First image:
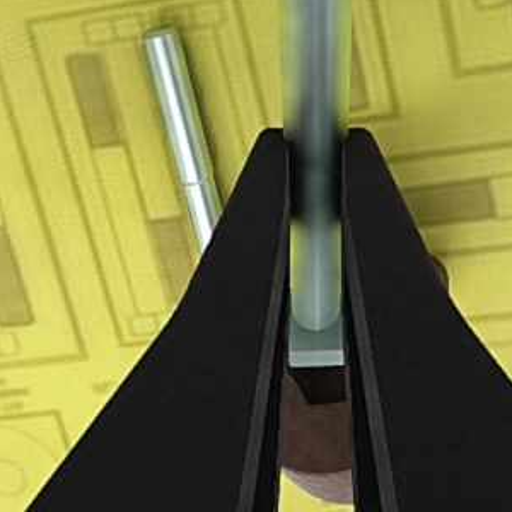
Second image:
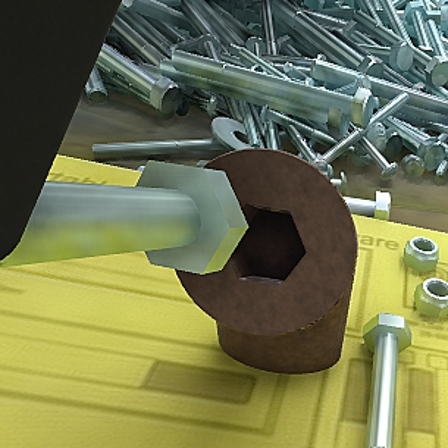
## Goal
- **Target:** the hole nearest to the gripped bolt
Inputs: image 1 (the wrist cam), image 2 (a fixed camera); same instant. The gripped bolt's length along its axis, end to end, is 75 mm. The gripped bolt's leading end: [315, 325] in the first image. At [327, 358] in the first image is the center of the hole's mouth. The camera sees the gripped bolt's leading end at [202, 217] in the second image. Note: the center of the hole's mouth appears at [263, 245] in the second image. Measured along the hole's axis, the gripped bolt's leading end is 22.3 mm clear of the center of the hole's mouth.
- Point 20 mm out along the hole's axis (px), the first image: [296, 314]
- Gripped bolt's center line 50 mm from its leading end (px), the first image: [315, 101]
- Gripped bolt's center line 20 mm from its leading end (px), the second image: [69, 220]
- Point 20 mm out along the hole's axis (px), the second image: [231, 244]
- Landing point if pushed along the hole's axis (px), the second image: [245, 226]
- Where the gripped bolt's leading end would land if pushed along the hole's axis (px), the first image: [349, 374]
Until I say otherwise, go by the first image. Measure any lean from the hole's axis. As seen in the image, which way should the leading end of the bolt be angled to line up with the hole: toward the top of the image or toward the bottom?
top
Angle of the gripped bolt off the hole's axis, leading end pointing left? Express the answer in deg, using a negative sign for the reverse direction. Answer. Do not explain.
14
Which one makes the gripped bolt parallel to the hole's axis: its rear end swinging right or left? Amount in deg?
Left, 14°
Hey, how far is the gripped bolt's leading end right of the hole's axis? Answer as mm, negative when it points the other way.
3.7
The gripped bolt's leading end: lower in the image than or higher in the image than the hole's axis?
Lower
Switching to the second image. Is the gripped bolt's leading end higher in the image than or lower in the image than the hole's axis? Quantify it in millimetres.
Higher, 3.5 mm
